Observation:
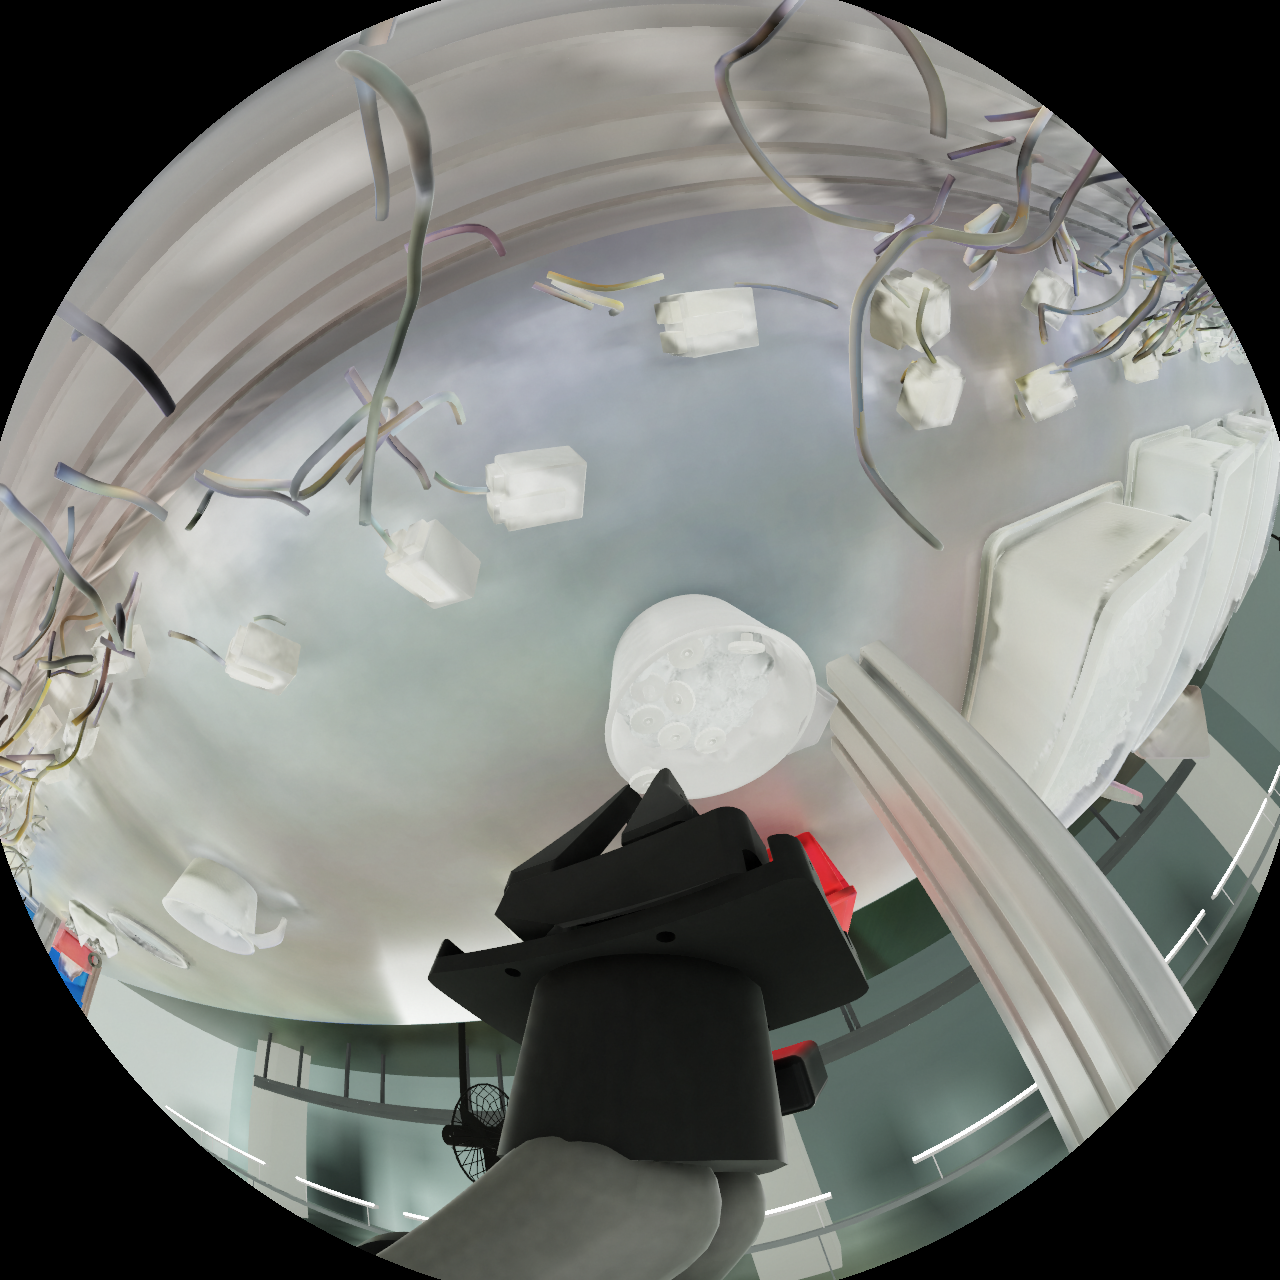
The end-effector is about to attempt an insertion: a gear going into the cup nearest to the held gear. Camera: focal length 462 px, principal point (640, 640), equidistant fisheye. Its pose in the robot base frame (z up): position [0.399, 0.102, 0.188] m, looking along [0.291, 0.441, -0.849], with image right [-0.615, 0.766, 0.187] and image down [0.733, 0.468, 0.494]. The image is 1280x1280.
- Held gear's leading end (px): (645, 769)
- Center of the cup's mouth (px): (717, 725)
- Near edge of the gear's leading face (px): (644, 766)
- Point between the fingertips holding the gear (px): (653, 787)
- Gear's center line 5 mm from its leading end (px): (648, 779)
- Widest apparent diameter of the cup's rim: 211 px
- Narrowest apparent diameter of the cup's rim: 149 px
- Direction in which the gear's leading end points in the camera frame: [-0.18, -0.64, 0.75]
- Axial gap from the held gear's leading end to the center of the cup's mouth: 3.6 mm
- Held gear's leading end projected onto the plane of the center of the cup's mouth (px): (644, 764)
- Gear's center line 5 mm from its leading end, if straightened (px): (648, 778)
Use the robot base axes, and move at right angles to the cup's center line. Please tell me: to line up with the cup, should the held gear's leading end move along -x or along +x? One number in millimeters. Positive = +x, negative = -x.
-32.2
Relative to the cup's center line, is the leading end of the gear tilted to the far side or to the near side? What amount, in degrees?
Near side, 10°
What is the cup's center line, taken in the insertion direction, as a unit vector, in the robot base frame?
[0.00, 0.00, -1.00]
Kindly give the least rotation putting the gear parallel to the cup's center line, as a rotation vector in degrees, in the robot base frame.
[6, -8, 0]
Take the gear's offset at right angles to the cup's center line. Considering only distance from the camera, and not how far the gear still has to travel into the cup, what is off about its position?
It is too far from the camera
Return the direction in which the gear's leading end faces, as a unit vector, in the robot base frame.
[-0.14, -0.10, -0.98]
